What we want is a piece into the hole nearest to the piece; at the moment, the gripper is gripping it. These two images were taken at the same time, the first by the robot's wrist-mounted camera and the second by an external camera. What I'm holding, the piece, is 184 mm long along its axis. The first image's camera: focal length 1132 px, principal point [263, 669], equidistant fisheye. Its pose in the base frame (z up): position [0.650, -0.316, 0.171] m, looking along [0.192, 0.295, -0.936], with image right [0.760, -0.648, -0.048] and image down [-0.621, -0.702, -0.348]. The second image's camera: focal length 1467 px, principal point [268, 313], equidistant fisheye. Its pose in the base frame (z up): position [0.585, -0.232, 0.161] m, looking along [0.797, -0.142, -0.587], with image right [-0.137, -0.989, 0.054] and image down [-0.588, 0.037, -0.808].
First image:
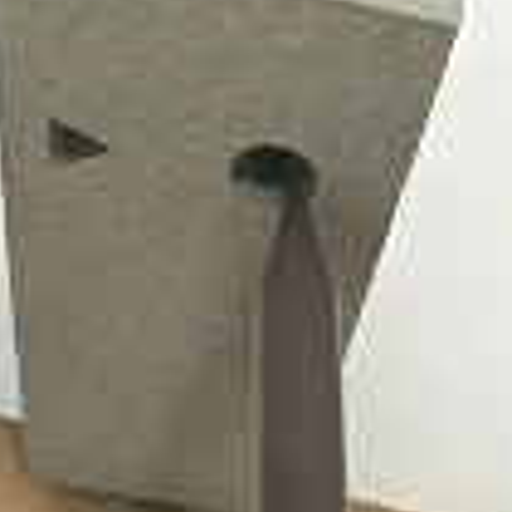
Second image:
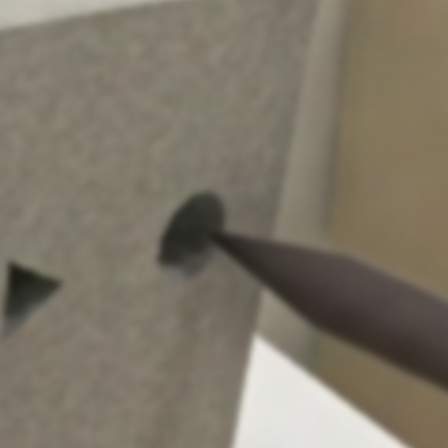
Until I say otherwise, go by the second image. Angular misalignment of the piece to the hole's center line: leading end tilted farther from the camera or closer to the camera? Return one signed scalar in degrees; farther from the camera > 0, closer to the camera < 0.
-8

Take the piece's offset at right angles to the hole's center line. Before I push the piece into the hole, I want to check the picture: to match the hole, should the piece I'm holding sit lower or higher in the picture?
lower

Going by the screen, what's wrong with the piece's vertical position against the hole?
It's high
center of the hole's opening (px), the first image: [273, 177]
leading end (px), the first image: [294, 183]
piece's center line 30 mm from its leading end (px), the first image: [300, 422]
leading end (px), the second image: [209, 233]
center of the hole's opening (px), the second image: [192, 237]
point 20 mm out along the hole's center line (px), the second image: [353, 322]
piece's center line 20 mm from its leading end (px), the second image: [383, 315]
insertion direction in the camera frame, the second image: [-0.76, -0.41, 0.50]
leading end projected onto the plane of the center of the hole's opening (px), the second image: [208, 233]
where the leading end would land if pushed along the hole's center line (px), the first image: [294, 182]
